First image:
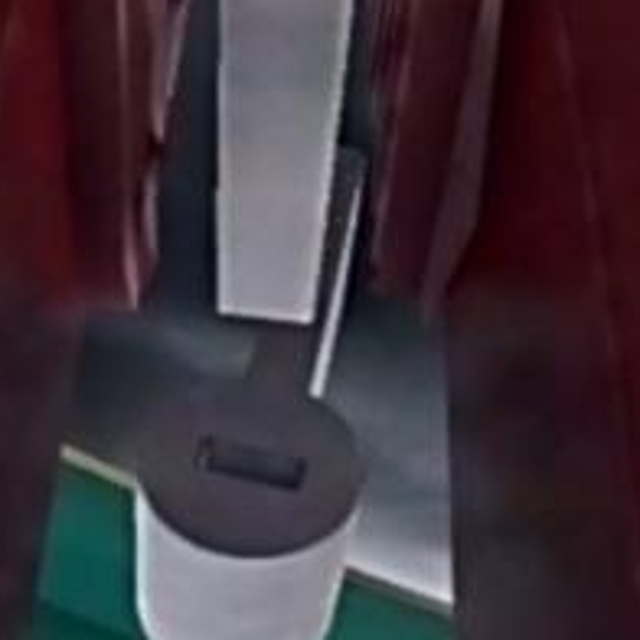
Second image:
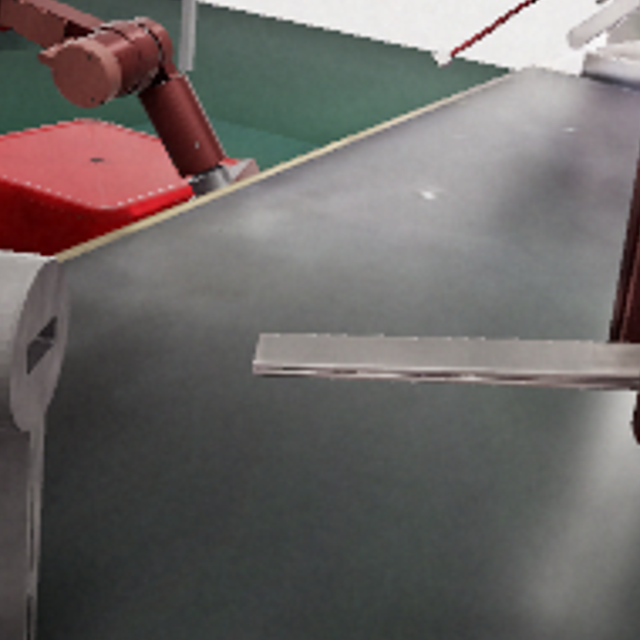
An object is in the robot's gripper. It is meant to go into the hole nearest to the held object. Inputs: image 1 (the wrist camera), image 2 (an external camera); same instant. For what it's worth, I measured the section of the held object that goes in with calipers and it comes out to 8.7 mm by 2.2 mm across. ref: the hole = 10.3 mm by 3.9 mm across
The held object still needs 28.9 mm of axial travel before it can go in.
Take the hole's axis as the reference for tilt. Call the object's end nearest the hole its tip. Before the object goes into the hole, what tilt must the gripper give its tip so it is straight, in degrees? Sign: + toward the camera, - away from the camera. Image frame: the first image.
+4°
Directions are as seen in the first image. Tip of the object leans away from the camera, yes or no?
Yes
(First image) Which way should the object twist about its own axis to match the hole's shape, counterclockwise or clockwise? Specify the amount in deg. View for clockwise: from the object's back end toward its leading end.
8° clockwise
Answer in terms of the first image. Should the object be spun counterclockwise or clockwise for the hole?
Clockwise
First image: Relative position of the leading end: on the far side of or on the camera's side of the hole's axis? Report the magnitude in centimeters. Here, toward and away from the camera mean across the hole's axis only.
0.20 cm to the camera's side
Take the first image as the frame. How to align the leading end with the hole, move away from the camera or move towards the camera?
Away
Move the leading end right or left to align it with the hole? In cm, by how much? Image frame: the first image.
0.02 cm right
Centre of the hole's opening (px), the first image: [251, 464]
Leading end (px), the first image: [265, 308]
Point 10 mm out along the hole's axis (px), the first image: [256, 411]
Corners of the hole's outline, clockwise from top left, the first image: [208, 438], [303, 461], [294, 490], [198, 466]
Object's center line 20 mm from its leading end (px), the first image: [277, 161]
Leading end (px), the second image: [256, 353]
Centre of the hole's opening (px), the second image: [41, 344]
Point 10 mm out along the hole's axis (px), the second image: [117, 351]
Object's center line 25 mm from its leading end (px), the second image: [434, 360]
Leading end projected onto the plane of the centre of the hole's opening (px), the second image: [42, 331]
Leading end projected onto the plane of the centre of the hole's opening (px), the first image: [247, 479]
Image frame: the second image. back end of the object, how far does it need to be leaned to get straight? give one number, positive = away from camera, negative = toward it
+2°
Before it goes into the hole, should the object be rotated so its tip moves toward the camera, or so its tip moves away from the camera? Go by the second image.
It should be rotated so its tip moves toward the camera.
